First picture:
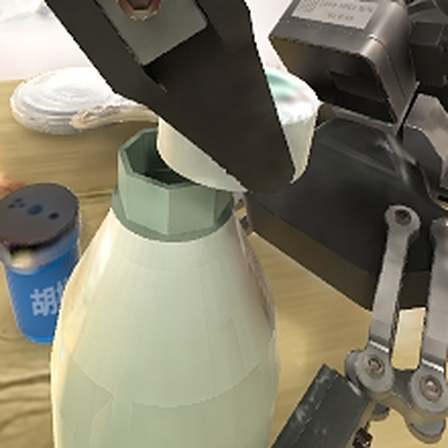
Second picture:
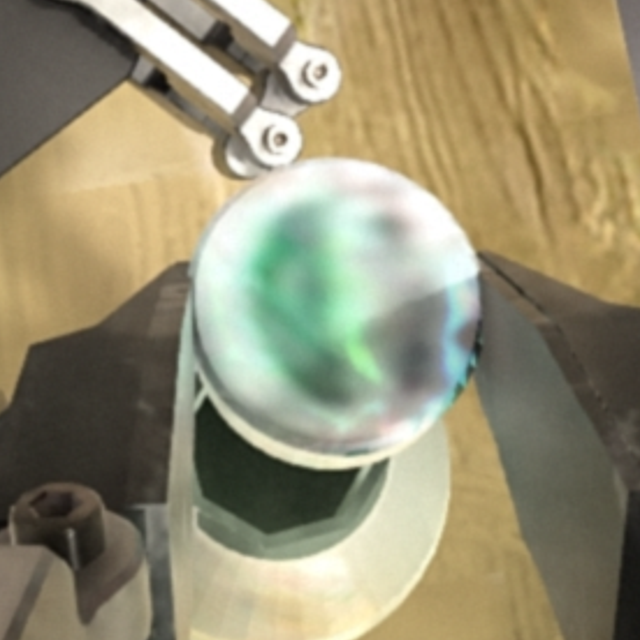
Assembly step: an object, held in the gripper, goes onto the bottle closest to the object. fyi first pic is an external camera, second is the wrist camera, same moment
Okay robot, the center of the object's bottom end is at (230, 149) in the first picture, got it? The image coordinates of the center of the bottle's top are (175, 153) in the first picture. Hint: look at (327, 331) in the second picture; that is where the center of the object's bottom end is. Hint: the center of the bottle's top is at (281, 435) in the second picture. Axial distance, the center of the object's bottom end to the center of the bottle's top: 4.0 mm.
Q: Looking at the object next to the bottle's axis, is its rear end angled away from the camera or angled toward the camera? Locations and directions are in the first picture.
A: Away
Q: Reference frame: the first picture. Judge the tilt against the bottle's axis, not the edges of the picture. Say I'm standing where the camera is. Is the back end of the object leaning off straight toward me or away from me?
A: Away
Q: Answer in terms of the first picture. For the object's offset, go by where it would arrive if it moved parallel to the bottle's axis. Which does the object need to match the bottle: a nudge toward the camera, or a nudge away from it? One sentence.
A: It needs a nudge away from the camera.
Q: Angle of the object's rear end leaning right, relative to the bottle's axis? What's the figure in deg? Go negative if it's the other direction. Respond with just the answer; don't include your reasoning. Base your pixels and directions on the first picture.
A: 3
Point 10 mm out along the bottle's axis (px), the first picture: (176, 112)
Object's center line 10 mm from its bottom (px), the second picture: (334, 311)
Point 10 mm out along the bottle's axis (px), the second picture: (286, 428)
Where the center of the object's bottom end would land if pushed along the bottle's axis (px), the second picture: (324, 336)
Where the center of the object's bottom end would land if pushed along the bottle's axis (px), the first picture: (229, 165)
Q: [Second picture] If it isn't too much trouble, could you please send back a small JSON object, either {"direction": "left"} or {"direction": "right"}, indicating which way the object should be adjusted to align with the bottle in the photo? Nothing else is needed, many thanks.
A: {"direction": "left"}
